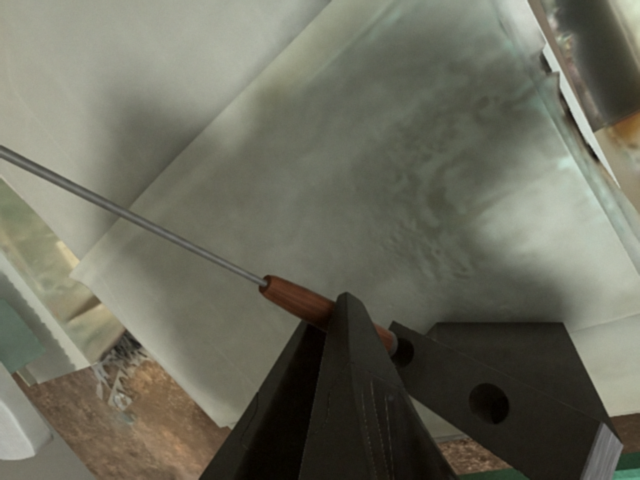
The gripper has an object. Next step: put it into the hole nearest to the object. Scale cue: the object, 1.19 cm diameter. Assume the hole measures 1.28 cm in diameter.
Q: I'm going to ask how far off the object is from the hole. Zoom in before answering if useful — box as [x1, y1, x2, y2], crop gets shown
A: [340, 290, 440, 390]
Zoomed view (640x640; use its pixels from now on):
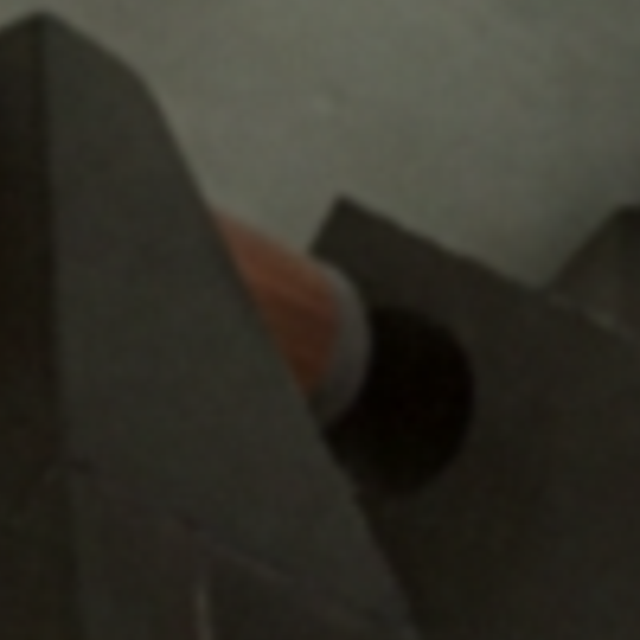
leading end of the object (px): (307, 356)
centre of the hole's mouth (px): (387, 400)
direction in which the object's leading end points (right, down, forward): [0.66, 0.46, 0.59]
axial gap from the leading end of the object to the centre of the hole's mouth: 4 mm
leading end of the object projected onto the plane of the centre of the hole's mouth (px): (339, 375)

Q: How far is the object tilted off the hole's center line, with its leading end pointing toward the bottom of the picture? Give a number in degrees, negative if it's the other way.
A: -3

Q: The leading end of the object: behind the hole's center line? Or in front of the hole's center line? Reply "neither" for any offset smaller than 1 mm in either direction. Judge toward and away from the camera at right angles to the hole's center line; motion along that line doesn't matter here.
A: behind

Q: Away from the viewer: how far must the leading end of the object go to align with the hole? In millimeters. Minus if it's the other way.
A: -4
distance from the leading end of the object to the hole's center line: 4 mm
